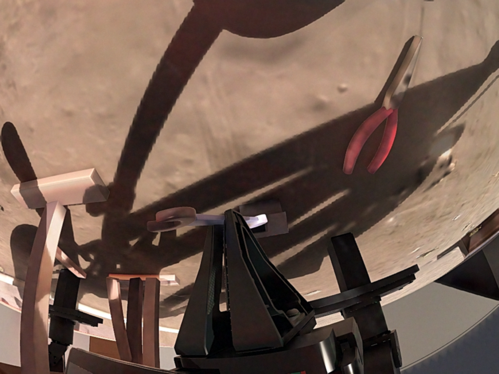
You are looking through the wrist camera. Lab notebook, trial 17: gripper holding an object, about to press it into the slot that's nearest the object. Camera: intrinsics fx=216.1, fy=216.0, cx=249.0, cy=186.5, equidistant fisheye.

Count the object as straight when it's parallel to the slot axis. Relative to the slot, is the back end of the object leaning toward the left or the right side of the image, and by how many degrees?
Toward the left side, 20 degrees
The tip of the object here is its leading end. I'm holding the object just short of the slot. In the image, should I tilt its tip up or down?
Down
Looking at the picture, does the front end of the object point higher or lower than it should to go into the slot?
higher
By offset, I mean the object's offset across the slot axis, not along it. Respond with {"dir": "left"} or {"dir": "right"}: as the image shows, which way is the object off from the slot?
{"dir": "right"}
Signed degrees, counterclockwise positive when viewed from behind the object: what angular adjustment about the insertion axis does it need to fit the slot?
-11
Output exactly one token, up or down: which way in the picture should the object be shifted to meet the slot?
down
